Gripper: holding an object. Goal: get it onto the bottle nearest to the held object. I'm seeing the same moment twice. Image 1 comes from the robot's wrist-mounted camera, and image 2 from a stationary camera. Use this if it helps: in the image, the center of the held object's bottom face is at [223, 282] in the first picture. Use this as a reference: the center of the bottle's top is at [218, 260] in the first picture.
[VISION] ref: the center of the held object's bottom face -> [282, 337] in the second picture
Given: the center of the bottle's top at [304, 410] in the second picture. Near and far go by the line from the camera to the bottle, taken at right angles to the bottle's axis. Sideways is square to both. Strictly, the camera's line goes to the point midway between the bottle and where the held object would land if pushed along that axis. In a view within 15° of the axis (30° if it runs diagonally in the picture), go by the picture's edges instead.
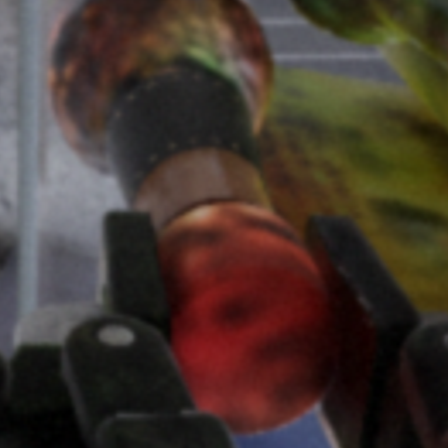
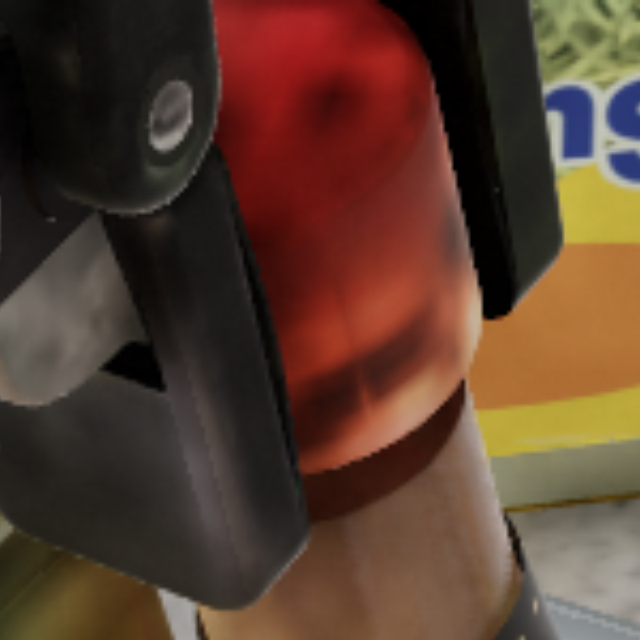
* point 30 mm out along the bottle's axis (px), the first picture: [255, 373]
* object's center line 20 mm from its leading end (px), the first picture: [248, 350]
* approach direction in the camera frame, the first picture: [0.00, -0.46, 0.89]
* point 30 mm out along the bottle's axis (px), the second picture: [200, 63]
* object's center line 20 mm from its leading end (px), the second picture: [233, 107]
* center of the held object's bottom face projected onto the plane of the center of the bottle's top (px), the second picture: [303, 408]
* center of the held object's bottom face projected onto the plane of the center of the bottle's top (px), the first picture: [217, 261]
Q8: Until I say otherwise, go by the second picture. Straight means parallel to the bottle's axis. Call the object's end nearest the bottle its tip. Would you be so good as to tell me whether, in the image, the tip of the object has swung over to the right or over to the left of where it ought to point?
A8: It has swung 3° over to the left.
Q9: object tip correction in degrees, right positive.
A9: 3
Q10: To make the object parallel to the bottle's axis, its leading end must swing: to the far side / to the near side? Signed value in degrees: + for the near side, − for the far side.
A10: 2
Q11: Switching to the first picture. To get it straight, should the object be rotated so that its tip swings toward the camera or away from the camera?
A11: Toward the camera
